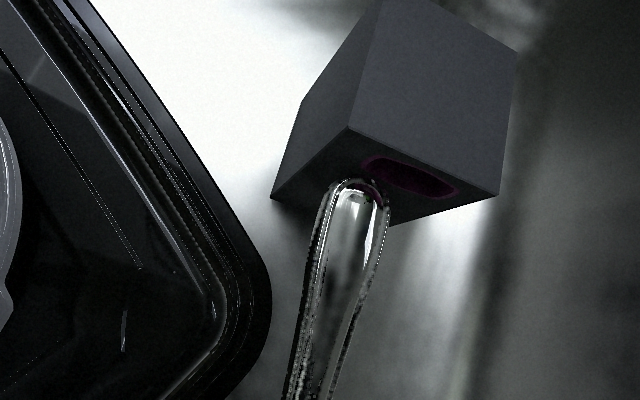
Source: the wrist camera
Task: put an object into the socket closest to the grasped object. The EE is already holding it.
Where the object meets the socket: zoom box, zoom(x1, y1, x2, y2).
zoom(210, 50, 550, 390)
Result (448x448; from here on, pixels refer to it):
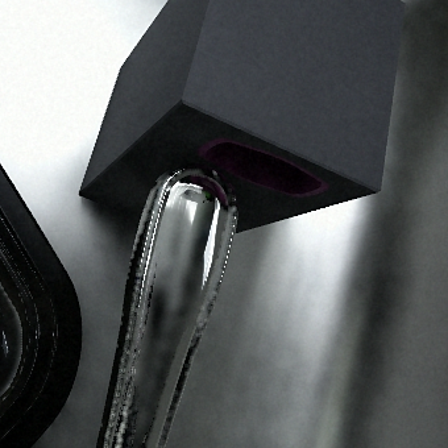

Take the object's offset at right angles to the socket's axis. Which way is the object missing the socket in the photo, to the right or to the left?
It's missing it to the left.

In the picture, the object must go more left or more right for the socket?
More right

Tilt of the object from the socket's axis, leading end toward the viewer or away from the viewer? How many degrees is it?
toward, 4°

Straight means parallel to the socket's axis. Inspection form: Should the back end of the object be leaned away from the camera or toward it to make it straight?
The back end should be leaned 4° toward the camera.

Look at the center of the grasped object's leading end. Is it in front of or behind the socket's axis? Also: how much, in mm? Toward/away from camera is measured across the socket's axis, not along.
behind, 4.8 mm

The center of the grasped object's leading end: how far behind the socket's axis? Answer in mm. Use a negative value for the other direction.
4.8

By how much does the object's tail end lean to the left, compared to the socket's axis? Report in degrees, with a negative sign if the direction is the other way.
1

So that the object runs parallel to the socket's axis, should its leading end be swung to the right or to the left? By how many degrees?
left, 1°
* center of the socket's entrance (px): (262, 170)
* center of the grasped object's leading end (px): (203, 167)
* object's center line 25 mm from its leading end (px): (174, 278)
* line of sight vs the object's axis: 71°
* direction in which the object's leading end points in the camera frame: [0.27, -0.93, 0.25]

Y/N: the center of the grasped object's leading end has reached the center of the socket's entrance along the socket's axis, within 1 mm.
yes
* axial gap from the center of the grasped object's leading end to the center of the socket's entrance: 0.3 mm
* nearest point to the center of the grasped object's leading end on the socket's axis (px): (262, 171)
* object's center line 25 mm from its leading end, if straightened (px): (175, 277)
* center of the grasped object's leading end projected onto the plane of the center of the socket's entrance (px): (204, 166)
